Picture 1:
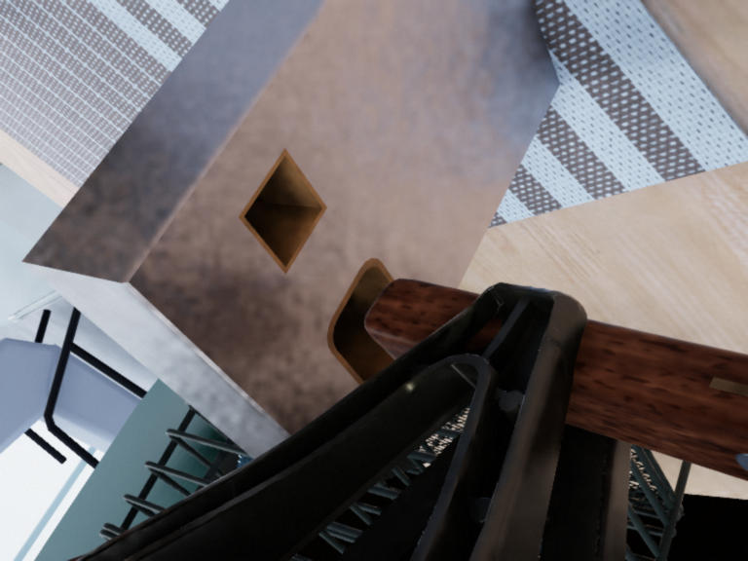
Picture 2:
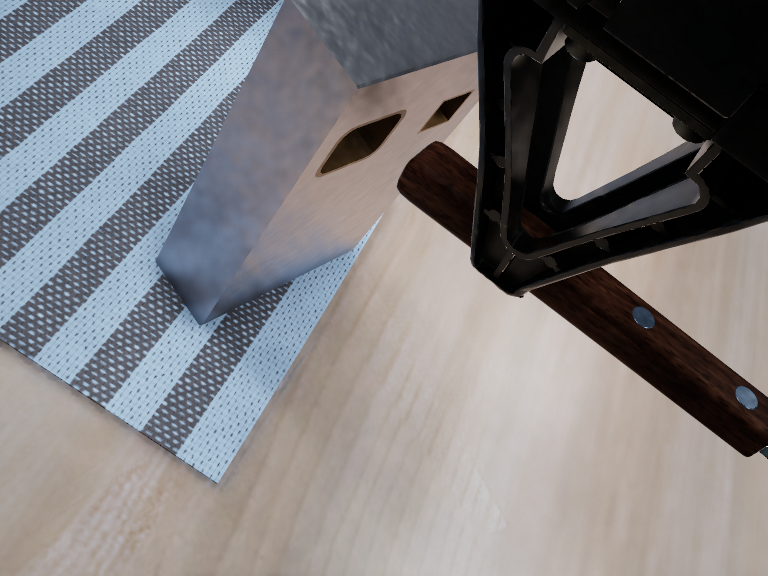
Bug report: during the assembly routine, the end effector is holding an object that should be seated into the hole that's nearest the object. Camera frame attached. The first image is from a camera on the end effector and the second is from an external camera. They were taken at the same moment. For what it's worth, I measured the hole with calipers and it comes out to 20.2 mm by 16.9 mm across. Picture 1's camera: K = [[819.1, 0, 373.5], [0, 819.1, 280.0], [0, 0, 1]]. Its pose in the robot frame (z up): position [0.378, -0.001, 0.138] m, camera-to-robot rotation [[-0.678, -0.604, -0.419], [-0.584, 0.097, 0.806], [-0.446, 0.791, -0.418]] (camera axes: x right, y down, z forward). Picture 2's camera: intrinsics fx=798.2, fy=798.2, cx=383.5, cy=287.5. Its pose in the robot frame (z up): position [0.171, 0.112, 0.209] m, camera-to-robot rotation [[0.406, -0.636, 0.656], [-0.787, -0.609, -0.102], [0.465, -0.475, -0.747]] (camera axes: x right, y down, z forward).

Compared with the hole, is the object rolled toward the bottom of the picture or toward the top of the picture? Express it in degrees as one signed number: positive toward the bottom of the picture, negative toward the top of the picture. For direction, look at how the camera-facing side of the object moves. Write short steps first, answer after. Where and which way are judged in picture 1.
Across its leading end, its midline runs from (380, 348) to (414, 298)
Matched to the hole, that would run from (379, 348) to (414, 298)
So it's rolled about 1° toward the bottom of the picture
=> 1
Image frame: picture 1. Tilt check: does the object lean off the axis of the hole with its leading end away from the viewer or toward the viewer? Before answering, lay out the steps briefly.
If it were straight, the object would be seen about 55° from end-on
It's seen about 41° from end-on
Its tail end leans 55 - 41 = 14° toward the viewer, so its leading end points away from the viewer
=> away
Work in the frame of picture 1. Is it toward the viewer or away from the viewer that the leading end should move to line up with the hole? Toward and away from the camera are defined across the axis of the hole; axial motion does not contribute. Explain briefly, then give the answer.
Picture 1: leading end at (397, 323), hole at (375, 329)
Picture 2: leading end at (414, 162), hole at (361, 143)
Let g be the gap along the axis, d the offset away from picture 1's camera, and s the offset downward in picture 1
s ≈ -1.8 mm
In picture 1 it looks 3.3 mm out along the axis: 0.81 g + 0.59 d = 3.3
In picture 2 it looks 7.3 mm across the axis (right is positive): -0.95 d + 0.31 s = 7.3
Solving: g = 10.1 mm, d = -8.3 mm
=> away
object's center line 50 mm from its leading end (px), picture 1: (673, 399)
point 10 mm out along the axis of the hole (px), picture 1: (421, 339)
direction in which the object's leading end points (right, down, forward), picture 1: [-0.61, -0.13, 0.78]
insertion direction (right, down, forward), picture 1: [-0.79, -0.13, 0.60]
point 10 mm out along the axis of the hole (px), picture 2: (386, 177)
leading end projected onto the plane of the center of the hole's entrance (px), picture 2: (388, 129)
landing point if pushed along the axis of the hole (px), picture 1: (349, 313)
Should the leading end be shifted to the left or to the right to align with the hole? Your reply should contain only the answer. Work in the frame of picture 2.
left
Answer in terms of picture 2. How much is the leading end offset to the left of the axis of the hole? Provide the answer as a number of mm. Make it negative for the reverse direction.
-7.2
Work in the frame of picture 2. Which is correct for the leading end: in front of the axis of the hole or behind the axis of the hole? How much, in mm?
behind, 4.5 mm
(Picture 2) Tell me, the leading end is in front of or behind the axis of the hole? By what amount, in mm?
behind, 4.5 mm
